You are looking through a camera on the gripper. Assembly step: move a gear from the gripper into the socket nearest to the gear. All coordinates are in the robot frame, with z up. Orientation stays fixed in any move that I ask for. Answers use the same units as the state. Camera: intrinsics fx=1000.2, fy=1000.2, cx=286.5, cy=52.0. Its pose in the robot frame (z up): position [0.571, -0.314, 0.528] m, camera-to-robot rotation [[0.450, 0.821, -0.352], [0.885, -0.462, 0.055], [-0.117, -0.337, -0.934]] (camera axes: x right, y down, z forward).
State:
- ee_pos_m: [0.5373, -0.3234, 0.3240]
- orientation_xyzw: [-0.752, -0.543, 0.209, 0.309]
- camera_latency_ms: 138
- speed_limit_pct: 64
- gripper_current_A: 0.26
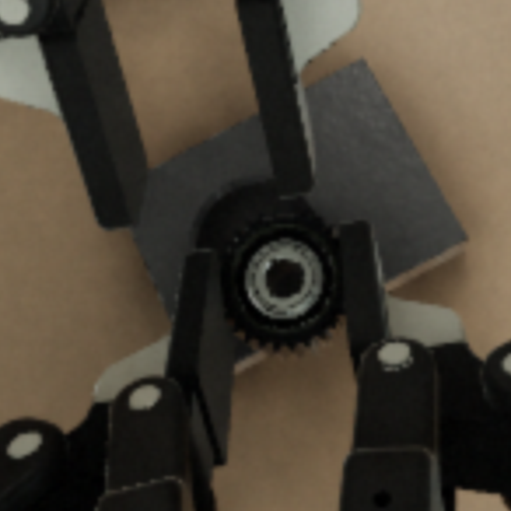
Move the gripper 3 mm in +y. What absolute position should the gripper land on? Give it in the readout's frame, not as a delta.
[0.5373, -0.3204, 0.3240]
